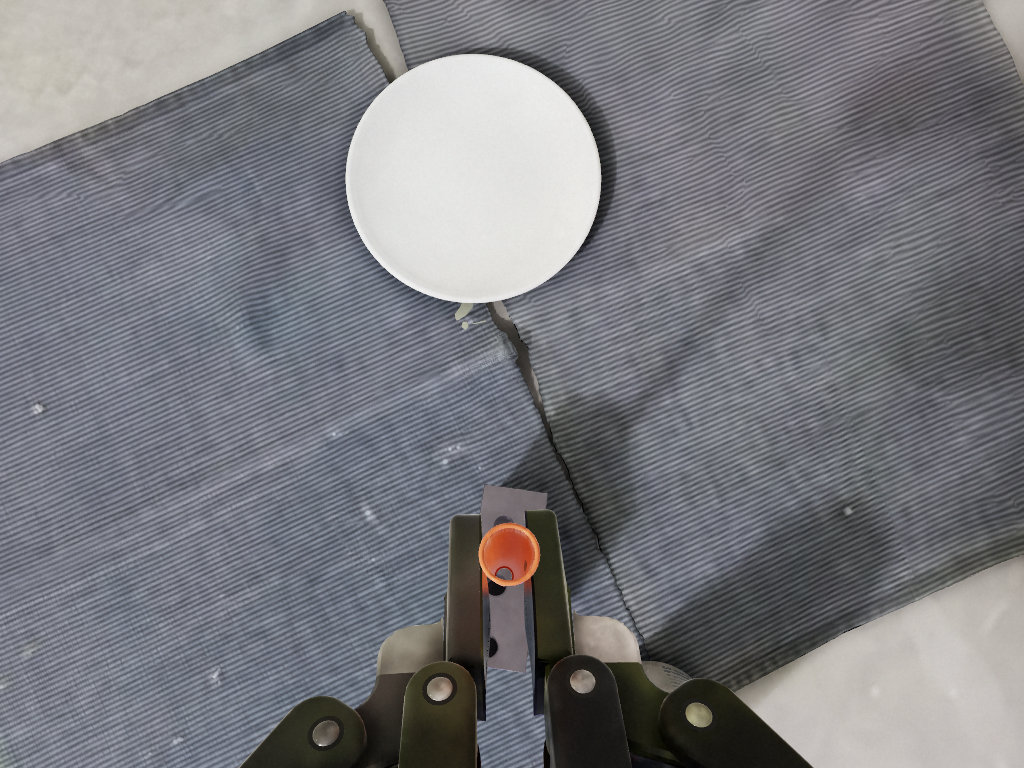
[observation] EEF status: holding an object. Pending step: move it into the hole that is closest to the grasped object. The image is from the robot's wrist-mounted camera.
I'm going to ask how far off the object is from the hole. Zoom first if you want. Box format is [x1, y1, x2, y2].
[450, 510, 550, 610]
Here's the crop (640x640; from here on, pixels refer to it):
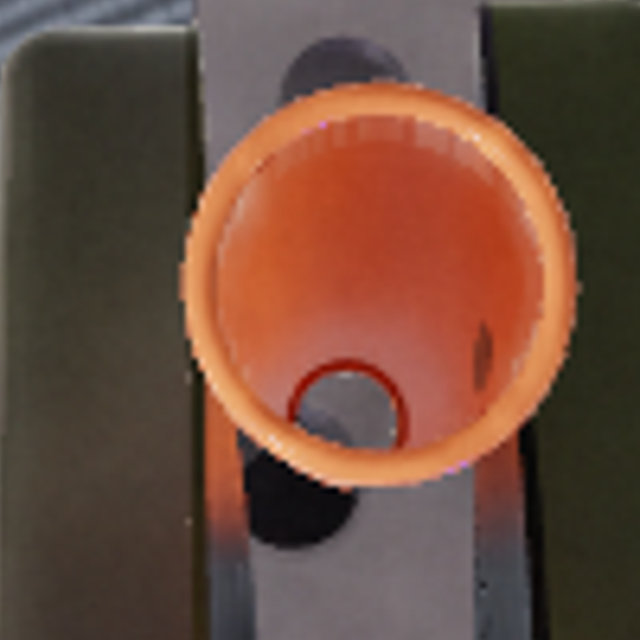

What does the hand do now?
Swing the object's back end 6° up in the image, pivoting on its leading end. Move the object 4 mm left and 3 mm down in the image. Then push it straight in.
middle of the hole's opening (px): (292, 476)
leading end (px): (346, 423)
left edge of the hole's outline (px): (221, 476)
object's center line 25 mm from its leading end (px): (347, 418)
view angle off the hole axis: 6°
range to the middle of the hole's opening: 33.9 cm
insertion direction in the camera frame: [-0.02, 0.36, 0.93]
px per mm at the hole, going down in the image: 14.8
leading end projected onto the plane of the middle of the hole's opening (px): (345, 437)
